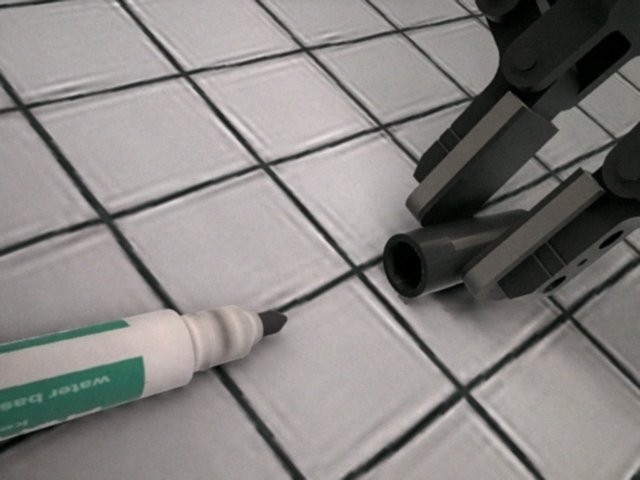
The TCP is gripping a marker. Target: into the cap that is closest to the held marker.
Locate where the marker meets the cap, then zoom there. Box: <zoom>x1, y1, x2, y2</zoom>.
<zoom>140, 100, 520, 480</zoom>
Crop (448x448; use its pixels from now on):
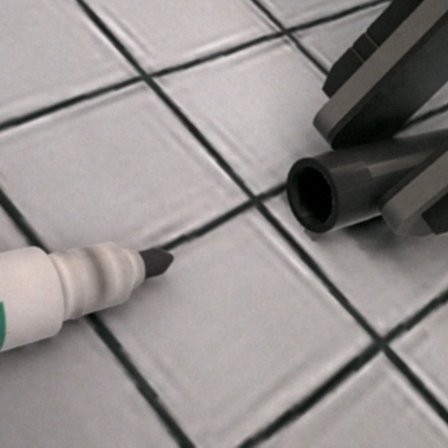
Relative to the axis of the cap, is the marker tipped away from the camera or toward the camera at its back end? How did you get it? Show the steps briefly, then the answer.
Leading end at (172, 257)
30 mm back along its center line: (19, 296)
If it were straight, that would be at (17, 303)
The difference has a component of 3.2 px toward the camera
At about 2.28 px/mm, that's 3.2 / 2.28 = 1.4 mm
Its back end leans asin(1.4 / 30) = 3° that way, so its leading end points away from the camera
Final answer: Toward
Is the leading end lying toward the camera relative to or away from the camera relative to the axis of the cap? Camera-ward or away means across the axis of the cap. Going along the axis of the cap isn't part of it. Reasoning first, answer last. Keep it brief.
Leading end at (172, 257), cap at (311, 195)
Gap along the axis ≈ 34.2 mm
Pushed straight in, it lands at (312, 216)
Its miss has a component of 4.8 px away from the camera
Scale that way ≈ 3.23 px/mm
Offset = 4.8 / 3.23 = 1.5 mm
Final answer: Away
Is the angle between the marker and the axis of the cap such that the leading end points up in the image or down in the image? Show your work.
Leading end at (172, 257)
30 mm back along its center line: (19, 296)
If it were straight, that would be at (17, 303)
The difference has a component of 5.7 px up in the image
At about 6.29 px/mm, that's 5.7 / 6.29 = 0.9 mm
Its back end leans asin(0.9 / 30) = 2° that way, so its leading end points down in the image
Final answer: Down
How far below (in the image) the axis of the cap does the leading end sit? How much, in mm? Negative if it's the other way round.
4.0
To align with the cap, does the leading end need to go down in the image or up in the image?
Up
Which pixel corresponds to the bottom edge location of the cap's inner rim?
(319, 225)
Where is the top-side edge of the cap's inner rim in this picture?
(302, 166)
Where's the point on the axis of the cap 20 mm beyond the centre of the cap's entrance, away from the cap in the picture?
(232, 217)
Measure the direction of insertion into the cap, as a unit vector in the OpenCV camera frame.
[0.80, -0.18, 0.57]
